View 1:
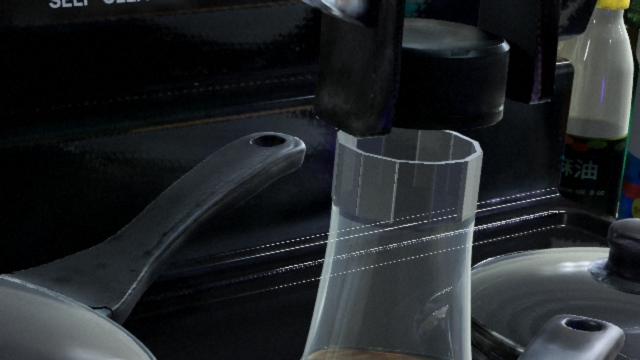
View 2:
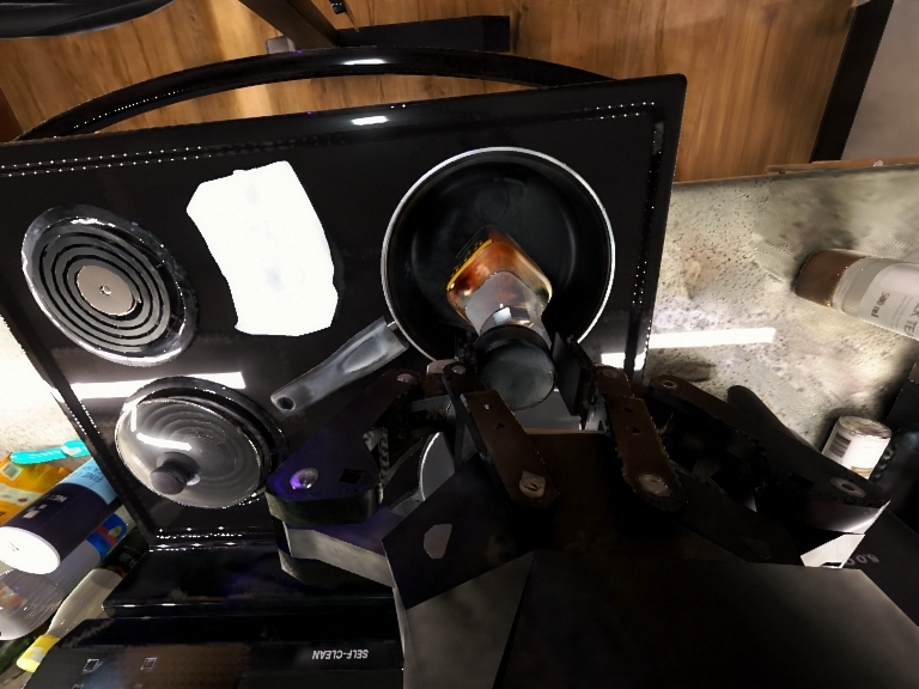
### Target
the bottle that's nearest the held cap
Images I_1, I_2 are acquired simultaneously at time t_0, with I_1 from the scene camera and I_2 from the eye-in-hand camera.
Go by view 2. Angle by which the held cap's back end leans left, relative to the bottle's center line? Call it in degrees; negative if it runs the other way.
0
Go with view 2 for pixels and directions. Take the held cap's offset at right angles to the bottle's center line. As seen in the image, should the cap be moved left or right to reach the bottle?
Right
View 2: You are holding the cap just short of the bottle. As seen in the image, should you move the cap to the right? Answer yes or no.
Yes
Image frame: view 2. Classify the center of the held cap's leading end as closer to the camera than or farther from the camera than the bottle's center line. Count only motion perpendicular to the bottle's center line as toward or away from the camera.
farther
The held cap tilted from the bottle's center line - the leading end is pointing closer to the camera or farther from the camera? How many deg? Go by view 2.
closer, 1°
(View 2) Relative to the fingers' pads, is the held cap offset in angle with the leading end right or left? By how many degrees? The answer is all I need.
right, 2°
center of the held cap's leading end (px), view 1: (416, 113)
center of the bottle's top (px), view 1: (409, 142)
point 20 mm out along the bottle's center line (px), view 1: (418, 59)
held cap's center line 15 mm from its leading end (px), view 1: (422, 52)
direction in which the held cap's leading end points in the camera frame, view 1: [-0.07, 0.95, 0.29]
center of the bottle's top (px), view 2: (516, 348)
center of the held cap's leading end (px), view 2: (510, 358)
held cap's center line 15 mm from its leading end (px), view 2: (514, 374)
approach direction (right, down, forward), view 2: [0.02, -0.42, 0.91]
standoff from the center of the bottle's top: 5.9 mm
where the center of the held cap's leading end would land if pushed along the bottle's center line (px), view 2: (509, 353)
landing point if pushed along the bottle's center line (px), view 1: (414, 137)
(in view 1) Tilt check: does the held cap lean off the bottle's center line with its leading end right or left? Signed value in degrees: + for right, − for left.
+1
